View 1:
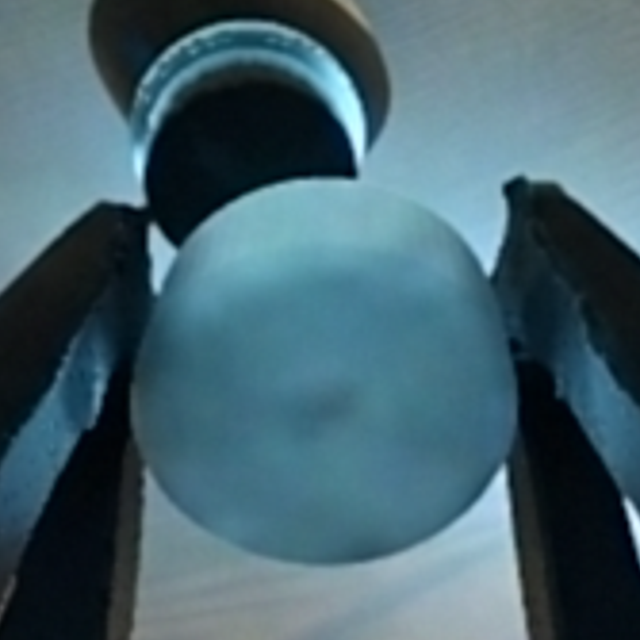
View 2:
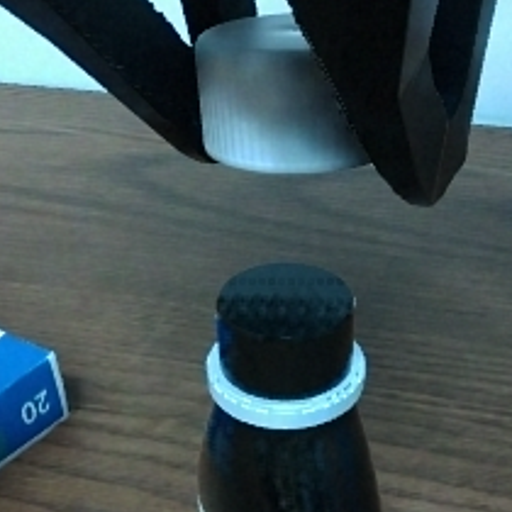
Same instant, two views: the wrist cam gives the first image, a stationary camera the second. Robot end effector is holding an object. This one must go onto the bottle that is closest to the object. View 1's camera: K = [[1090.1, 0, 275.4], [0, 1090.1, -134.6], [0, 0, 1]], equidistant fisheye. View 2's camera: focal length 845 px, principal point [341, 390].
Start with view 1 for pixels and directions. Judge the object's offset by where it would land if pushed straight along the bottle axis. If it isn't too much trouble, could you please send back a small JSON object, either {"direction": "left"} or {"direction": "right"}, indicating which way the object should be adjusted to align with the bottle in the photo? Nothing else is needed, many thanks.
{"direction": "left"}
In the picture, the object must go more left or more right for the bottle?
More left
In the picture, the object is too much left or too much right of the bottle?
Too much right
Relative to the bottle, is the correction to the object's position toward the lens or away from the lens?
Toward the lens
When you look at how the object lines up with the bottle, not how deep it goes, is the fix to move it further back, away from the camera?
No
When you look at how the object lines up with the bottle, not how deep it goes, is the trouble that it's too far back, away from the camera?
Yes
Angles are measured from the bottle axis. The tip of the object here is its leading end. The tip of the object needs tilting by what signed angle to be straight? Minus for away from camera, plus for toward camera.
+4°
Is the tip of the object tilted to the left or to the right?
The tip is tilted to the right.
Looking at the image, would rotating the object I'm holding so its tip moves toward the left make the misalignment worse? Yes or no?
No
